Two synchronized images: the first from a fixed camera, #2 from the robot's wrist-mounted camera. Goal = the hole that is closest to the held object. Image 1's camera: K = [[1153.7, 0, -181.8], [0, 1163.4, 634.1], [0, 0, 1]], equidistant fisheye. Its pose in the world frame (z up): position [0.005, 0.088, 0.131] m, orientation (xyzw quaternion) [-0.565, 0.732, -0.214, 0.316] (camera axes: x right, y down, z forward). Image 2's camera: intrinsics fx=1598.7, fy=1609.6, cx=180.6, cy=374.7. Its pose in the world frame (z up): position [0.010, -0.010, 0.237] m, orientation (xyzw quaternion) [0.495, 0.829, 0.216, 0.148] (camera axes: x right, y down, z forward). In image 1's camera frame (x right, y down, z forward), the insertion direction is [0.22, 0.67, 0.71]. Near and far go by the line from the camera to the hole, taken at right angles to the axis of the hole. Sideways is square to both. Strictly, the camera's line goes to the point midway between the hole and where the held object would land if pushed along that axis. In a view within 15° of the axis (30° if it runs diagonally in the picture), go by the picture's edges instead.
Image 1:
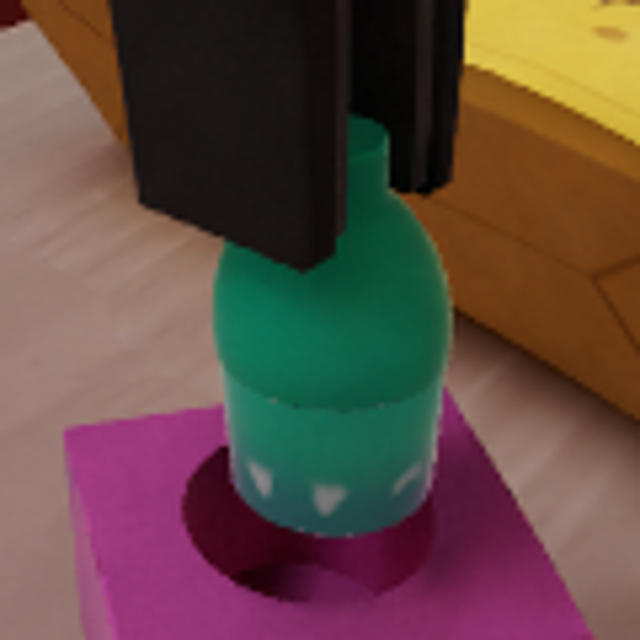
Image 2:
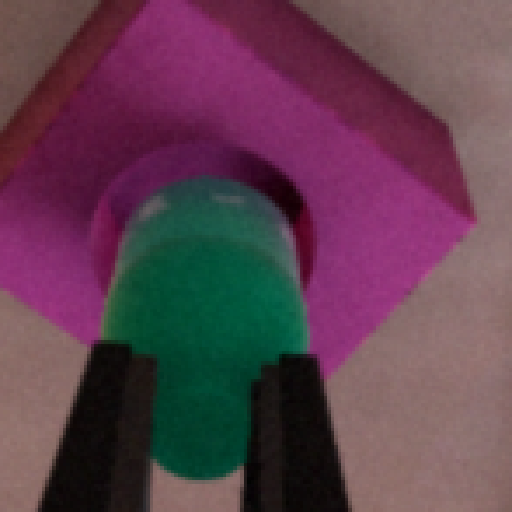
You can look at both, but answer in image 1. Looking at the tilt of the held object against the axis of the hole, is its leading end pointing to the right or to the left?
right
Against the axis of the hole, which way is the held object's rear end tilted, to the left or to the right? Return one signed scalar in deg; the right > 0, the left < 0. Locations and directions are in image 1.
-4
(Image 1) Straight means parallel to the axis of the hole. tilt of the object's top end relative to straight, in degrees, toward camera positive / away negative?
-2°
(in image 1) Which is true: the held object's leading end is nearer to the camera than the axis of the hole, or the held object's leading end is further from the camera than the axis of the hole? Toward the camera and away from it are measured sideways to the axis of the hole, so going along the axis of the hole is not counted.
nearer
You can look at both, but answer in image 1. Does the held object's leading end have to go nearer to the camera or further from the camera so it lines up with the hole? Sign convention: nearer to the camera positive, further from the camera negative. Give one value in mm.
-2
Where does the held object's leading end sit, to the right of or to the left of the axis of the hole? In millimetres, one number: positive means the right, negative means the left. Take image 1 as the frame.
2
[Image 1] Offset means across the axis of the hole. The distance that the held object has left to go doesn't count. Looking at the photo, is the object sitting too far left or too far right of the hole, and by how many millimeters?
Too far right, 2 mm
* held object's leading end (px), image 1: (331, 473)
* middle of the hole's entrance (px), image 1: (309, 509)
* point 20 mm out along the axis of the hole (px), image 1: (320, 372)
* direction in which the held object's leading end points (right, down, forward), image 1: [0.26, 0.71, 0.66]
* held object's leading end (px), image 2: (207, 253)
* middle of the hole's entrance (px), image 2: (202, 248)
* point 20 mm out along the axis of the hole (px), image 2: (199, 317)
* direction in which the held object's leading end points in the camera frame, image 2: [0.04, -0.57, 0.82]
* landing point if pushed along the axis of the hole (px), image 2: (208, 228)
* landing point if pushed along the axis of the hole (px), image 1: (326, 524)
